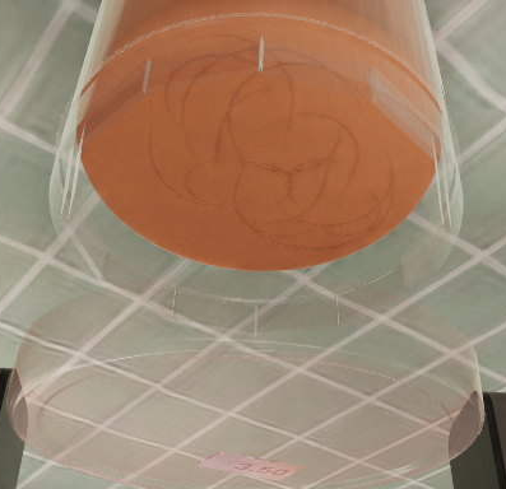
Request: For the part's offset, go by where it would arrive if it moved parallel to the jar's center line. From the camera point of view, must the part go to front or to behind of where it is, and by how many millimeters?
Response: To front, 13.6 mm
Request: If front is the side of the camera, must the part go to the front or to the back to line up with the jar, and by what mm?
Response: To the front, 13.6 mm.
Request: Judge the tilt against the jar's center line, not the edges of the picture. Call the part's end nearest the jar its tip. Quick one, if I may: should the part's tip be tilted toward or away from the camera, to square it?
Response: Away
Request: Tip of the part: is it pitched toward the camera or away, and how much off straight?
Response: Toward, 8°
